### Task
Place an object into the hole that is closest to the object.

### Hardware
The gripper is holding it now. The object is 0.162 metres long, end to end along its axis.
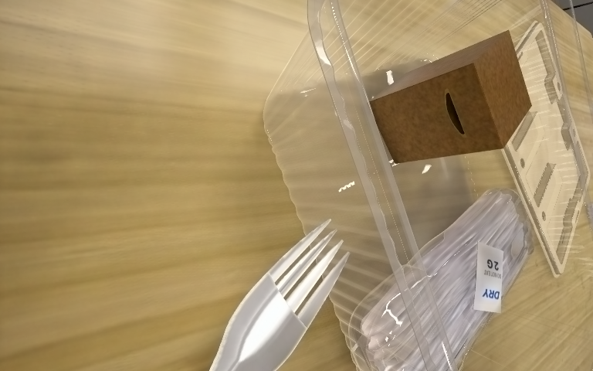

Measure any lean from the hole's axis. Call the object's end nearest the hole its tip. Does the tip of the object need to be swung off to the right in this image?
Yes.
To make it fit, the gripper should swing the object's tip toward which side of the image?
Right
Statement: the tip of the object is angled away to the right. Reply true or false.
false
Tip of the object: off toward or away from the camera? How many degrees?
Away, 7°
